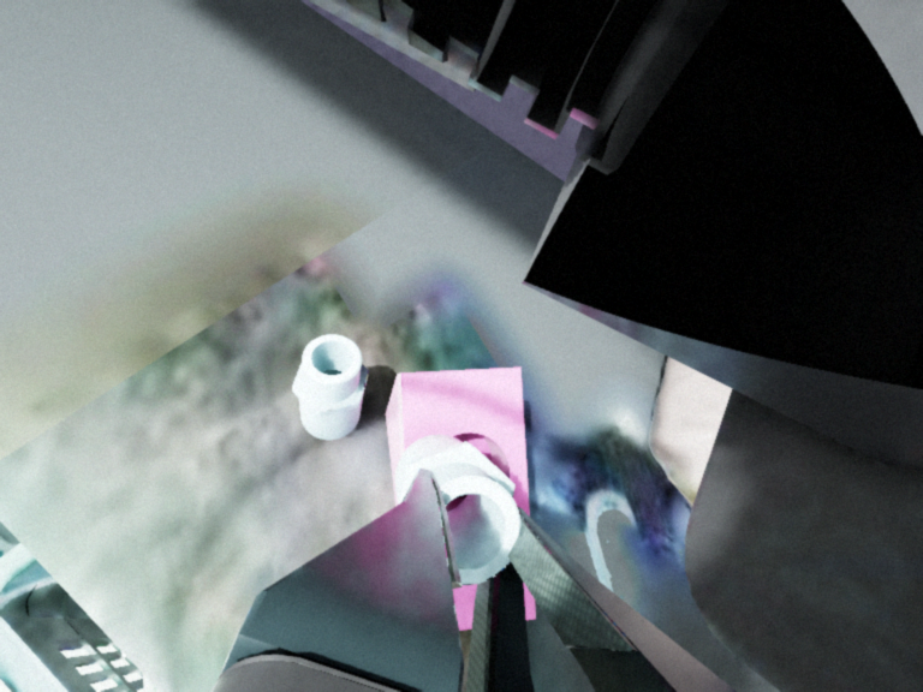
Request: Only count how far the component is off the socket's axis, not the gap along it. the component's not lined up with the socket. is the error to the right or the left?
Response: to the left
